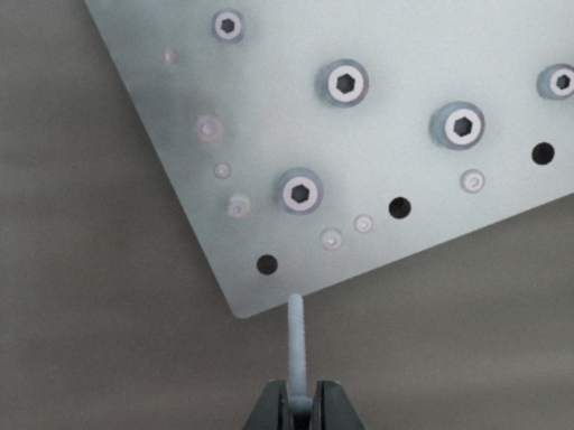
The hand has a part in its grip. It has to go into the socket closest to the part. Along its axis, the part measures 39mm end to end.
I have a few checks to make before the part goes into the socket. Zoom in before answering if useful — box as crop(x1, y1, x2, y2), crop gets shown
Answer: crop(190, 220, 380, 410)
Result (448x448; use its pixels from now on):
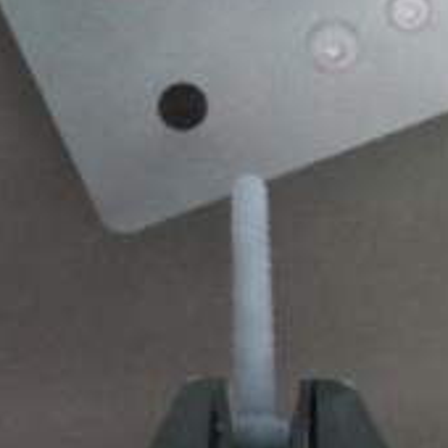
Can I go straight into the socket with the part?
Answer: No. Tilt the part's tail end 13 deg toward the camera, pivoting on its leading end. Move the part 7.1 mm left and 0.9 mm away from the camera. Then push it straight in.
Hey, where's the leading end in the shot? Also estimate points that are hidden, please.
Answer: [248, 186]
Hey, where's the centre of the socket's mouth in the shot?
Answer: [182, 107]
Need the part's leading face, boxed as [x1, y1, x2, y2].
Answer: [231, 171, 266, 200]
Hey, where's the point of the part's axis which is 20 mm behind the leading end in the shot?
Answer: [252, 323]
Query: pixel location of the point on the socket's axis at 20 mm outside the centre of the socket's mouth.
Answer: [178, 167]
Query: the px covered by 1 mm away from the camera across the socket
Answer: 8.1
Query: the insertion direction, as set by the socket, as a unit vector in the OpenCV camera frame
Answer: [-0.01, -0.23, 0.97]
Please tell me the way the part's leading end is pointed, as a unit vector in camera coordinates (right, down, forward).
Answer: [0.00, -0.44, 0.90]
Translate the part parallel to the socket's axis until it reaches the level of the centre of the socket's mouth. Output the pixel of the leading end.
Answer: [242, 99]
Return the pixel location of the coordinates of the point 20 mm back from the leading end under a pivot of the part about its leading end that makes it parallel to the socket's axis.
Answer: [255, 275]
